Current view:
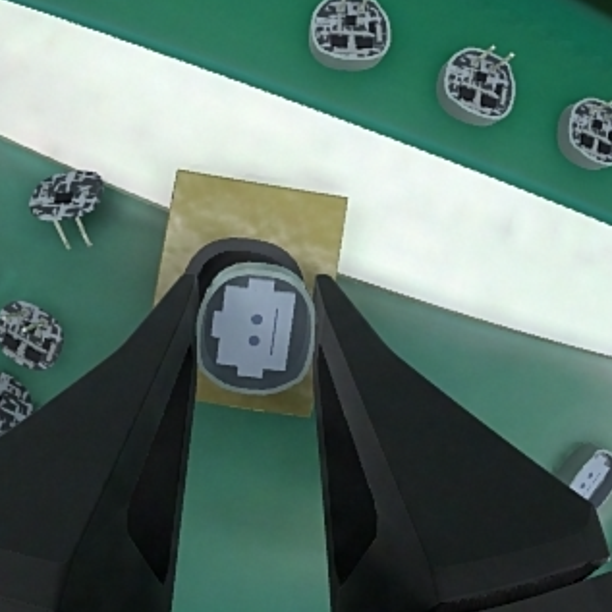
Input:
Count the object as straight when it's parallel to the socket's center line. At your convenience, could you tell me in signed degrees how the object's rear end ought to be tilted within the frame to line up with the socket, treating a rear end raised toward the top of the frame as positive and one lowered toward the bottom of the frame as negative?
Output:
+7°

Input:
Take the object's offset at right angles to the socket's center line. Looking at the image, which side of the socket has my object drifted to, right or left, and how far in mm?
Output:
Right, 3.8 mm
